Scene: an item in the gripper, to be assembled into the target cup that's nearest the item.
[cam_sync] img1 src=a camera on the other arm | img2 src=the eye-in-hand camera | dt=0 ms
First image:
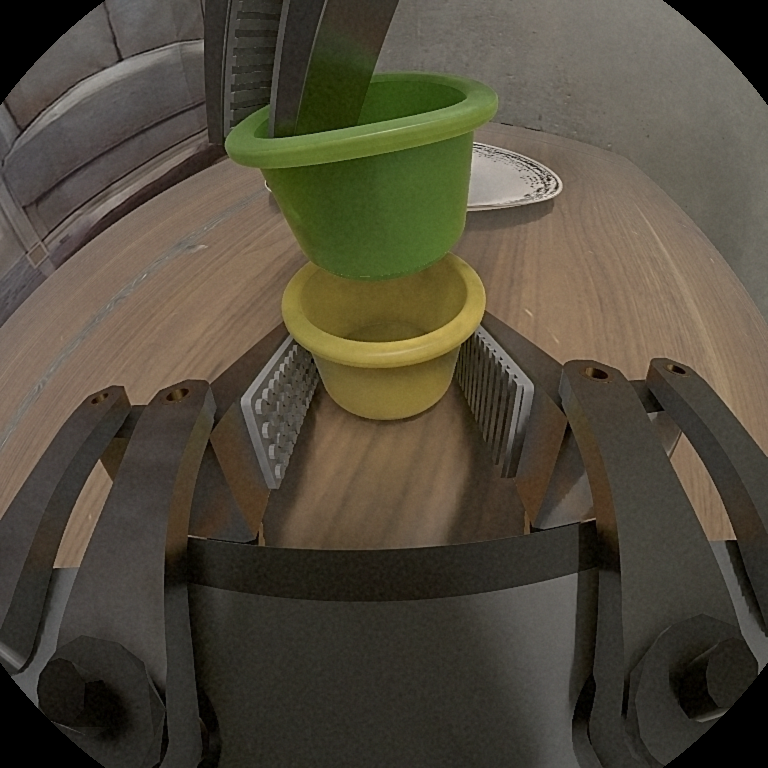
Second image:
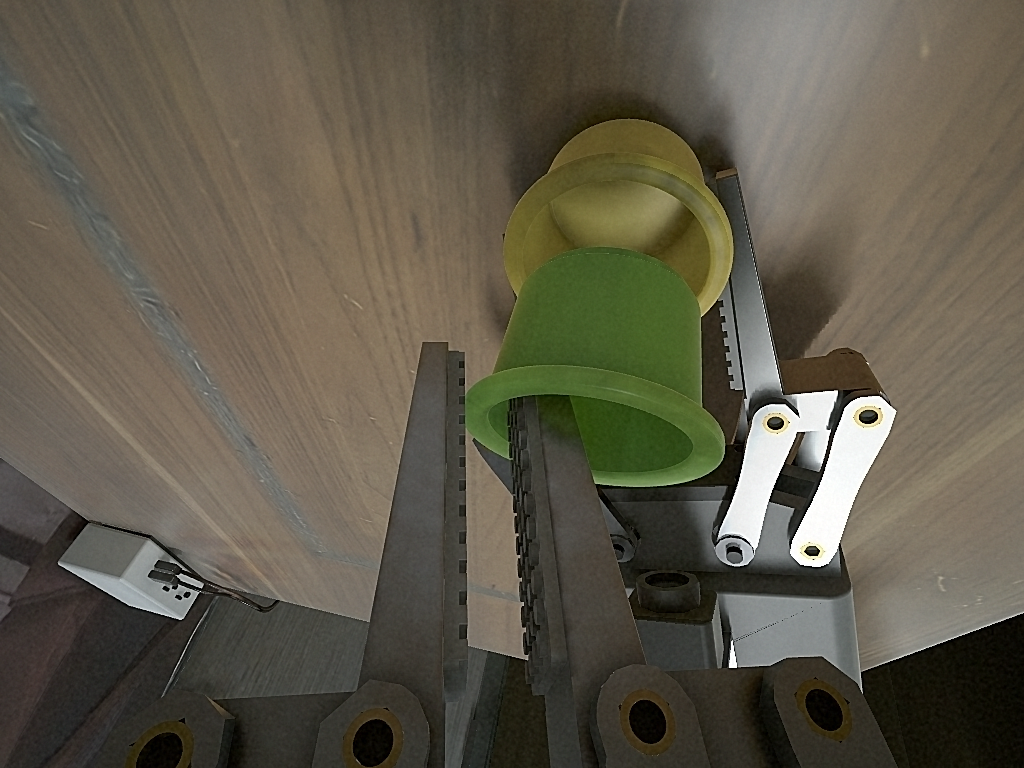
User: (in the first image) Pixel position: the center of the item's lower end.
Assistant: (382, 229)
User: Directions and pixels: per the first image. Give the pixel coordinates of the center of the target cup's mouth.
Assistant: (382, 282)
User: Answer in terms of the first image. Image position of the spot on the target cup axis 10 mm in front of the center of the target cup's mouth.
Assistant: (380, 249)
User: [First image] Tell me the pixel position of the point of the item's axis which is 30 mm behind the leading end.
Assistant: (359, 114)
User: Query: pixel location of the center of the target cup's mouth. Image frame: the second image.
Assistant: (611, 268)
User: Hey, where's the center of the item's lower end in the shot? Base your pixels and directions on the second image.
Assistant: (607, 302)
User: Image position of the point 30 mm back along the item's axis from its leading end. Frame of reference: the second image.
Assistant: (588, 424)
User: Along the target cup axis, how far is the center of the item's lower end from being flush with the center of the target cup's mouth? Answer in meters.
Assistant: 0.0147 m
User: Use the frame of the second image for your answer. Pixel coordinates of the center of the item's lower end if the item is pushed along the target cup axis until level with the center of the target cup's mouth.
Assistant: (613, 262)
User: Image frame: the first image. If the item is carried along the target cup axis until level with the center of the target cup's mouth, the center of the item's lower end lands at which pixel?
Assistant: (385, 278)
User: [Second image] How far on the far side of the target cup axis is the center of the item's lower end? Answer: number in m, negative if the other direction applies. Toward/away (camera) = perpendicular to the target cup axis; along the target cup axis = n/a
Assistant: -0.0019
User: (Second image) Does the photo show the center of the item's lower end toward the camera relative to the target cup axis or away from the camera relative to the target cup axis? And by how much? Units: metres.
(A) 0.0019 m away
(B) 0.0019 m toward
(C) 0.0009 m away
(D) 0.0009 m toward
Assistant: B
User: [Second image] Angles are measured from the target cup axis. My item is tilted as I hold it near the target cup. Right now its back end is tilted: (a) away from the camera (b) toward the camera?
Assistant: a
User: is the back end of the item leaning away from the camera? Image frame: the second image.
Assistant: yes
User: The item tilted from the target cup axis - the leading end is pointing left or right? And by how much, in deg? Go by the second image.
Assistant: Right, 1°
